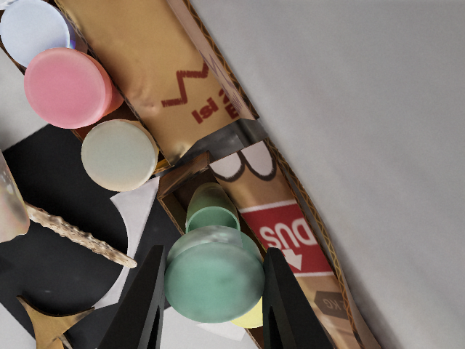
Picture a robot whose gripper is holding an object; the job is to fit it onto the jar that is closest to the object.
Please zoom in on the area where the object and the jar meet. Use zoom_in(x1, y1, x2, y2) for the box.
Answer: zoom_in(110, 130, 310, 330)
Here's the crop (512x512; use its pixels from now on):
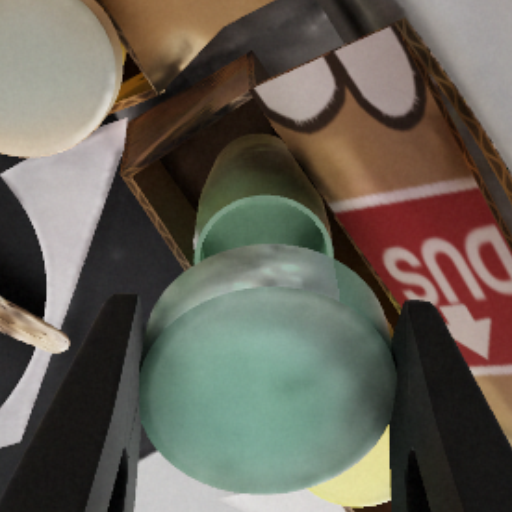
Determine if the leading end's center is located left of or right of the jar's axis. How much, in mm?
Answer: 0.4 mm left
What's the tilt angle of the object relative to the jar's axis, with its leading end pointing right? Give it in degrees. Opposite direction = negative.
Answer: 2
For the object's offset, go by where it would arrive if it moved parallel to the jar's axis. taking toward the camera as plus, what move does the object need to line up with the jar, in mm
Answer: -8.0 mm
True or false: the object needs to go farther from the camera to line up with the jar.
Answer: True
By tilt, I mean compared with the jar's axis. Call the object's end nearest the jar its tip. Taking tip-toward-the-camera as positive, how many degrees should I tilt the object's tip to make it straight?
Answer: -8 degrees
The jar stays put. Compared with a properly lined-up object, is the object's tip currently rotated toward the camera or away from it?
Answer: The tip is rotated 8° toward the camera.
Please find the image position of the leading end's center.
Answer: [267, 348]
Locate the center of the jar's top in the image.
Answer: [264, 261]
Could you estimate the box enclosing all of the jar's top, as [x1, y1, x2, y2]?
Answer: [193, 195, 333, 324]
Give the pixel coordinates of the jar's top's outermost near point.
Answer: [259, 194]
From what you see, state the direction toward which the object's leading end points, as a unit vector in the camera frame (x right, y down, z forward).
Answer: [-0.07, -0.37, 0.93]
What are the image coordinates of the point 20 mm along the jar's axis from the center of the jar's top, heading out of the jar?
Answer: [268, 314]
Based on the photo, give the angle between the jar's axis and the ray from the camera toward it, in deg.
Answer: 24
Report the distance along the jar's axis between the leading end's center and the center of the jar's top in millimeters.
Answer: 43.6 mm
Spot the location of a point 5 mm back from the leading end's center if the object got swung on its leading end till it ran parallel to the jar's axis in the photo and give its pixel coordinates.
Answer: [269, 370]
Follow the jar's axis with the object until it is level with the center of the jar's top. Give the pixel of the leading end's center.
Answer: [259, 219]
